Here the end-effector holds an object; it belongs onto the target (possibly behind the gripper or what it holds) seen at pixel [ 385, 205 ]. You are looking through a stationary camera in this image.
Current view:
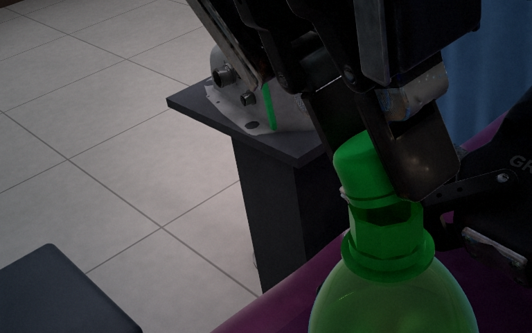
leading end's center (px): (390,184)
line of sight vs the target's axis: 53 degrees
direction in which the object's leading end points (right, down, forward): [0.41, 0.86, 0.31]
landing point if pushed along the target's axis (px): (391,201)
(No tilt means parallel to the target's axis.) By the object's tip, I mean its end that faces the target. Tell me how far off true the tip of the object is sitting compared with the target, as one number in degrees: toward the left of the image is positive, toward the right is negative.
-18°
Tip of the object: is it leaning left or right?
Right.
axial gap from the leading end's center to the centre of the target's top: 7.2 mm
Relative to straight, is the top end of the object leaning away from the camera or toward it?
It leans 10 degrees away from the camera.
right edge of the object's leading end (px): (435,169)
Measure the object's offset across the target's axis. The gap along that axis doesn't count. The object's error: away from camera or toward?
Away from the camera.
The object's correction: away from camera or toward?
Toward the camera.
